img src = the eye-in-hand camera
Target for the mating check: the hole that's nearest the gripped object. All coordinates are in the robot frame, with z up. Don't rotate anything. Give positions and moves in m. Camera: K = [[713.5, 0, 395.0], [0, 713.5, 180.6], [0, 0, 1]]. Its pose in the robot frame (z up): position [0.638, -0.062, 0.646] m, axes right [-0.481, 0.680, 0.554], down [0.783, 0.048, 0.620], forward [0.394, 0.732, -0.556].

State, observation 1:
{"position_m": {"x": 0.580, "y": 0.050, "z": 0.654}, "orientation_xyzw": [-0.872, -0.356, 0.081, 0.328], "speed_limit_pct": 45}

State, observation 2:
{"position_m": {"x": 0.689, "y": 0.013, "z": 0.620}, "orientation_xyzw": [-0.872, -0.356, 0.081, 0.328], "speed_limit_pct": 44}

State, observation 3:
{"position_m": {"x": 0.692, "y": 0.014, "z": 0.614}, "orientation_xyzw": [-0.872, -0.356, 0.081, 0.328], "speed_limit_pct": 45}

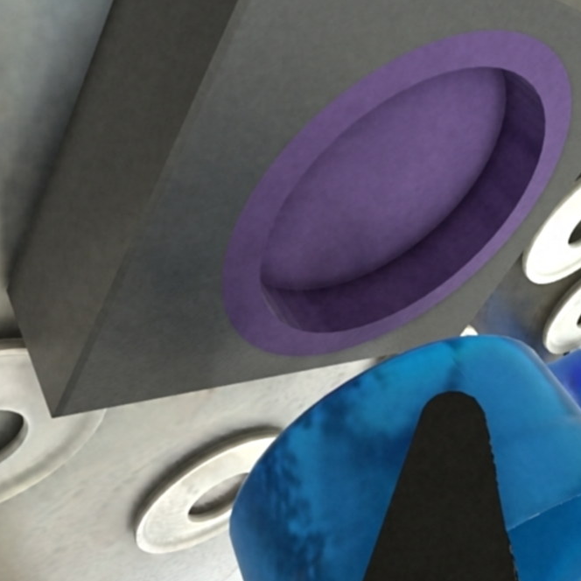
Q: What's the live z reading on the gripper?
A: 0.614 m
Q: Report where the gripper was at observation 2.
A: {"x": 0.689, "y": 0.013, "z": 0.620}
